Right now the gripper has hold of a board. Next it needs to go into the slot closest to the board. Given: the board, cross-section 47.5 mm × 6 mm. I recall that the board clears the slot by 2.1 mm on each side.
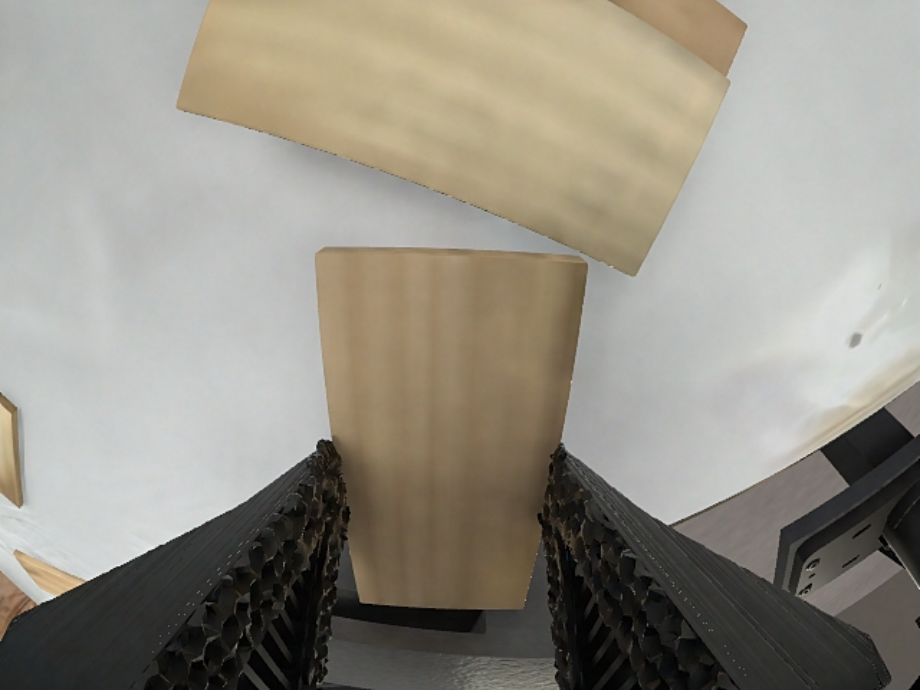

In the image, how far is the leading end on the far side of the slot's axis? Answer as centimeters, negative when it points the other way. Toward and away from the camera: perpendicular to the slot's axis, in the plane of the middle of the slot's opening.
+0.30

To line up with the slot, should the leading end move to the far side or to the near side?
Near side

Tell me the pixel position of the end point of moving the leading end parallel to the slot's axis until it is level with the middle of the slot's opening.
(435, 615)

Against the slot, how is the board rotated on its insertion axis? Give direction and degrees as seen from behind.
Clockwise 2.1°

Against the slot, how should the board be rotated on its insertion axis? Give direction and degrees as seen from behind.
Anticlockwise 2.1°

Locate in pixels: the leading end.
(441, 601)

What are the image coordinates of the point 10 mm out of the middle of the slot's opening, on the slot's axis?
(408, 597)

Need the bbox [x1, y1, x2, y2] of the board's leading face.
[359, 587, 523, 609]

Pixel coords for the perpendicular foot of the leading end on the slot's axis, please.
(407, 598)

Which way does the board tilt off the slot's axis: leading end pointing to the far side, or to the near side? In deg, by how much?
Near side, 1.1°

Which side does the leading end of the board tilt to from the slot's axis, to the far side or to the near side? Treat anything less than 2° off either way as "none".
none

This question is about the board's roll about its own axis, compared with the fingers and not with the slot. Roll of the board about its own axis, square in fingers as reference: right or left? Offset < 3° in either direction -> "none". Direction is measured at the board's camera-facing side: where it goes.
none

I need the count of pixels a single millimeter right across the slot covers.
3.3

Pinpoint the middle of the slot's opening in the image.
(403, 612)

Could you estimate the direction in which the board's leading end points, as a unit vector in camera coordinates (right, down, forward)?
[-0.04, 0.91, 0.40]

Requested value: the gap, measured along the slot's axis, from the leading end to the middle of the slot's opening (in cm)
0.94 cm

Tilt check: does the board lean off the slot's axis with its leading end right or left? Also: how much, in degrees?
Right, 11.6°

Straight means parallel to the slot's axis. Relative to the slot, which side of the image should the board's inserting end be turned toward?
Left

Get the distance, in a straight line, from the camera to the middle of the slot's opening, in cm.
14.5 cm

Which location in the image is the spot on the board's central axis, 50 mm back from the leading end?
(444, 475)

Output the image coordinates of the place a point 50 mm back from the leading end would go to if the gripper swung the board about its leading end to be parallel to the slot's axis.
(488, 489)
